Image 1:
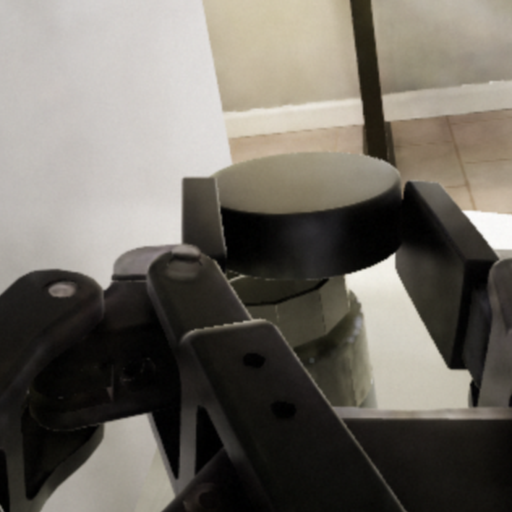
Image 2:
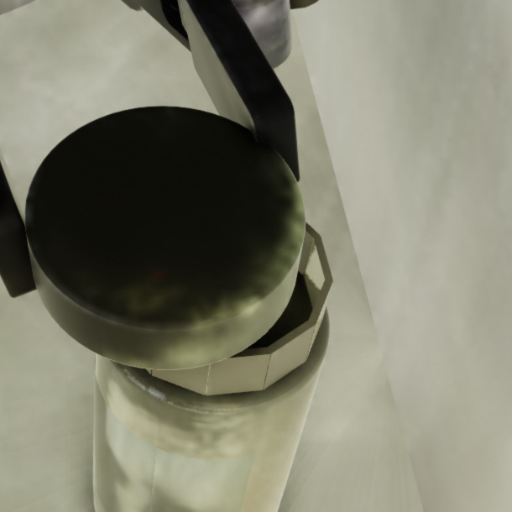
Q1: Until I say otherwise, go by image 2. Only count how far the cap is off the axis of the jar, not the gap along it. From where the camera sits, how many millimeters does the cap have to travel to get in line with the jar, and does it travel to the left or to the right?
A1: 10 mm, to the right
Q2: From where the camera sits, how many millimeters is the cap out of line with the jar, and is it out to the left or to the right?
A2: 10 mm, to the left
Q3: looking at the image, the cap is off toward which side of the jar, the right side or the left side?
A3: the left side
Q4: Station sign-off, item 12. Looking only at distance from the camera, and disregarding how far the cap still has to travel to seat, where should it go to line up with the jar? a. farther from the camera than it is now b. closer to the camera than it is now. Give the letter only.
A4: a
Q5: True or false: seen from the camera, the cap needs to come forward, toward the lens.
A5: False
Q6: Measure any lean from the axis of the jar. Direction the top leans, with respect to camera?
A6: Toward the camera.
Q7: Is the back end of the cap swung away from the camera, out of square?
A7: No
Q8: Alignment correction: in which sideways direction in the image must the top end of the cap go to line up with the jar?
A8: Right
